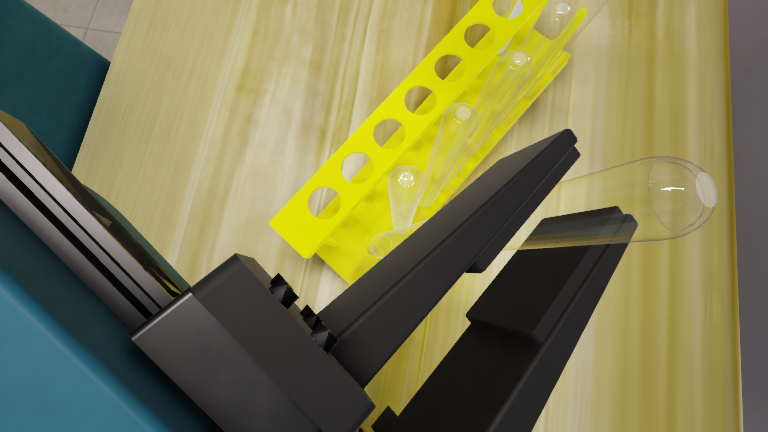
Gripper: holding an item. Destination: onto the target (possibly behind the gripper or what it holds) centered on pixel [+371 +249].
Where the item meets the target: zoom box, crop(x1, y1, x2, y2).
crop(330, 190, 430, 290)
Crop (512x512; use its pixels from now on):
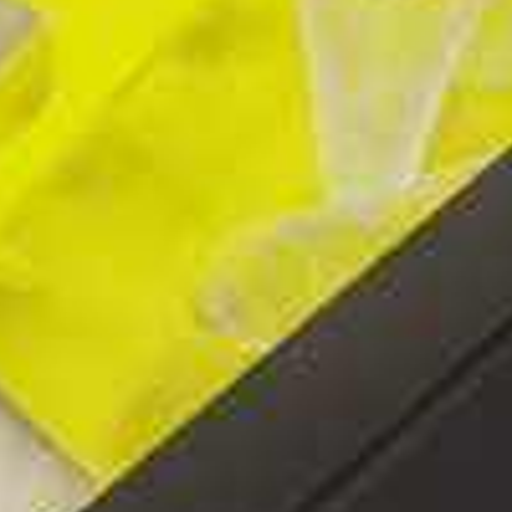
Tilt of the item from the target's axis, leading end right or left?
left
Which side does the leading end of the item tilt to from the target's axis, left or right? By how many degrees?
left, 22.7 deg
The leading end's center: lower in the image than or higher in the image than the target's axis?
higher
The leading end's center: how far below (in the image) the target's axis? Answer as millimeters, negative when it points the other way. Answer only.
-1.7
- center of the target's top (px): (211, 303)
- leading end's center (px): (264, 286)
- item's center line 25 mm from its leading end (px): (345, 272)
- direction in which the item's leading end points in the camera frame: [-0.35, 0.15, 0.92]
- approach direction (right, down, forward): [0.04, 0.17, 0.99]
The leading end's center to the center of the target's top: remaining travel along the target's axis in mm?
Can't tell exactly when looking along the axis: roughly 0 to 19 mm. A look from the side would settle it.
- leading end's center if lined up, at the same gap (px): (208, 300)
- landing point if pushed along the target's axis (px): (266, 289)
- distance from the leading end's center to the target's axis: 7.0 mm
